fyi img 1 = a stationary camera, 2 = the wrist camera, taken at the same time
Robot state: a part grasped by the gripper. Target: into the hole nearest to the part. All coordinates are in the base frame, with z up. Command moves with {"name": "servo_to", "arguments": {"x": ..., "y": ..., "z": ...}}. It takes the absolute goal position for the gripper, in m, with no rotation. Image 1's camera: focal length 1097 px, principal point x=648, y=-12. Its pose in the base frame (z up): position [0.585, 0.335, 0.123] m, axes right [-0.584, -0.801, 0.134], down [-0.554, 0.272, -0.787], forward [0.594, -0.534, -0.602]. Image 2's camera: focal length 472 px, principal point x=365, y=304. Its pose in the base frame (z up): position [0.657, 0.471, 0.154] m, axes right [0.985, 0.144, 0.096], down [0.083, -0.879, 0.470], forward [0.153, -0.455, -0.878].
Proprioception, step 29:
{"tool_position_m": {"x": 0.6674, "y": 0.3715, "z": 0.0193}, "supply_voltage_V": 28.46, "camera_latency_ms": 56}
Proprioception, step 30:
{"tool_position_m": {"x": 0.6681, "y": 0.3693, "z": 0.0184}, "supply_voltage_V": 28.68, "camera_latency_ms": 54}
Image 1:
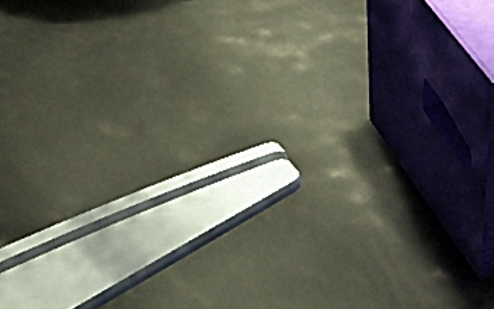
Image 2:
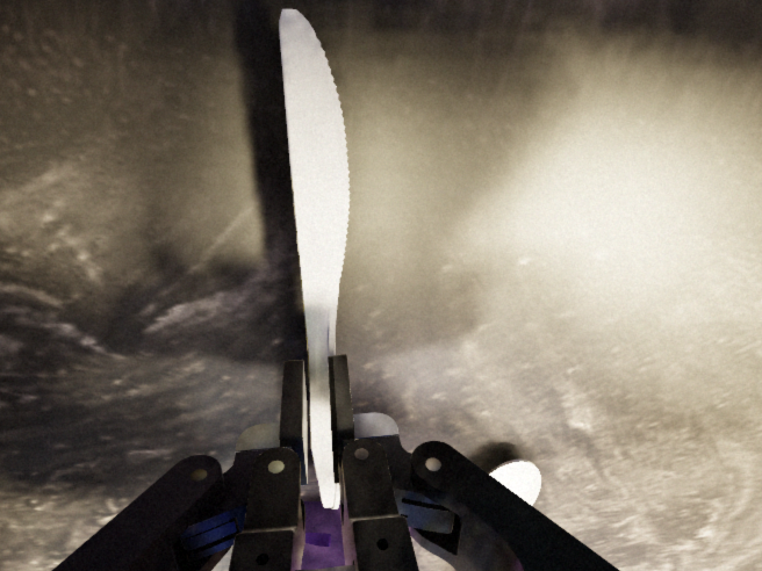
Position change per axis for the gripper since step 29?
{"x": 0.0007, "y": -0.0022, "z": -0.0009}
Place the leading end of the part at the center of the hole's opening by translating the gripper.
{"name": "servo_to", "arguments": {"x": 0.6636, "y": 0.3500, "z": 0.0200}}
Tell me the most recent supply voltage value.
28.68 V
